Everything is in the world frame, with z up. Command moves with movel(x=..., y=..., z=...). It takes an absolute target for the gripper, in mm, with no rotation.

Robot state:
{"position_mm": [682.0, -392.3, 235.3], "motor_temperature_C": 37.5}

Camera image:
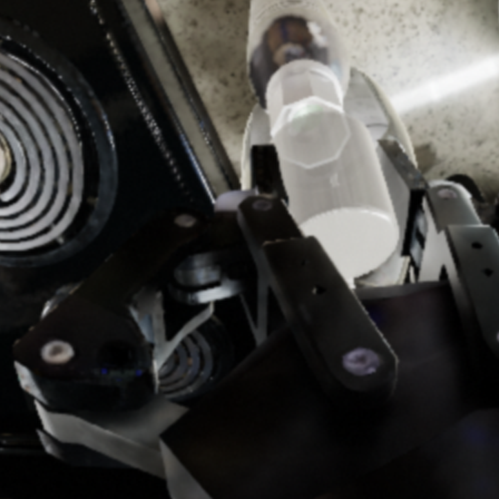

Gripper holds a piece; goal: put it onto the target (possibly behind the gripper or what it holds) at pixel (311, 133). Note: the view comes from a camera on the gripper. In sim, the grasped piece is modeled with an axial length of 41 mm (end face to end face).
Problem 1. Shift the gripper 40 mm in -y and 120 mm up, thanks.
movel(x=682.0, y=-432.3, z=355.3)

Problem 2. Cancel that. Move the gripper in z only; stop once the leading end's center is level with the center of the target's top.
movel(x=682.0, y=-392.3, z=214.5)
